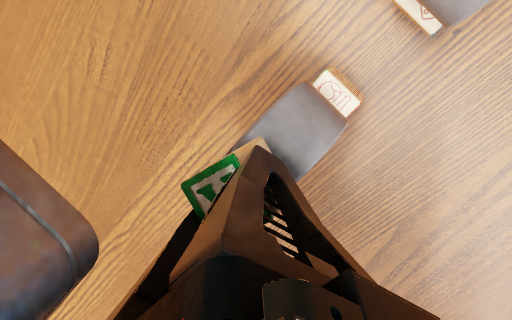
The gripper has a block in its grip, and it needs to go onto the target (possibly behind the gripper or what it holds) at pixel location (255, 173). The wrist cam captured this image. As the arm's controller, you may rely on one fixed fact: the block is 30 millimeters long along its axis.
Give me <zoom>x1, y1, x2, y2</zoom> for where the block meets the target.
<zoom>220, 90, 360, 230</zoom>
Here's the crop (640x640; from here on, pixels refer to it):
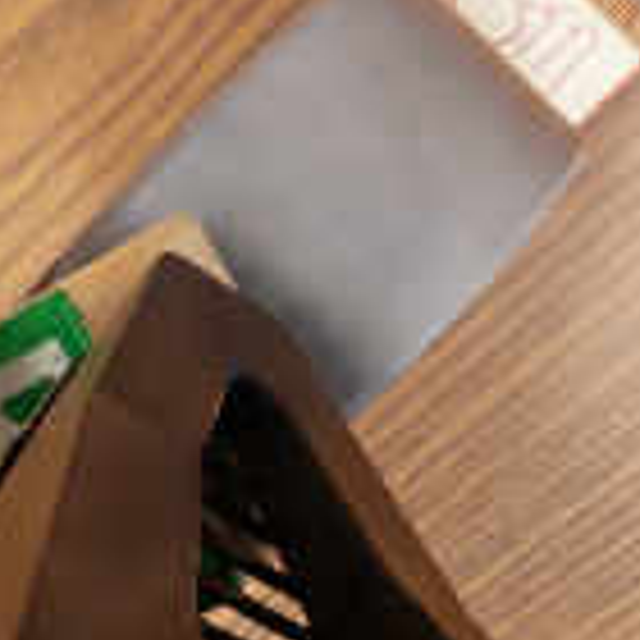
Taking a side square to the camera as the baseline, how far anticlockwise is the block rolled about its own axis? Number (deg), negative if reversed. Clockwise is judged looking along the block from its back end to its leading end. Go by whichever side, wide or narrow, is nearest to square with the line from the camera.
-11
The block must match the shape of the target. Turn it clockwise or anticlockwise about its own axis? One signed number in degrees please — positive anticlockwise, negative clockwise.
15
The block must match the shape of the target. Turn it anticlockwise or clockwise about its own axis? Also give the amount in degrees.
15 degrees anticlockwise
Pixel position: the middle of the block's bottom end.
[150, 399]
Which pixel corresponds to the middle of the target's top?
[161, 381]
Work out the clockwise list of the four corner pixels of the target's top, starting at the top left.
[100, 214], [330, 440], [220, 540], [1, 325]
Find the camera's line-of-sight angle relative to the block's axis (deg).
29
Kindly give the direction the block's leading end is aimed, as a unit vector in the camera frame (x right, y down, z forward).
[0.36, -0.27, 0.89]
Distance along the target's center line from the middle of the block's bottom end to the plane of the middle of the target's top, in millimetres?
3.7 mm
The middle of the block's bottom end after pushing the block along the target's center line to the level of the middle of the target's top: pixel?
[162, 386]
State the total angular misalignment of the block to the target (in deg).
3
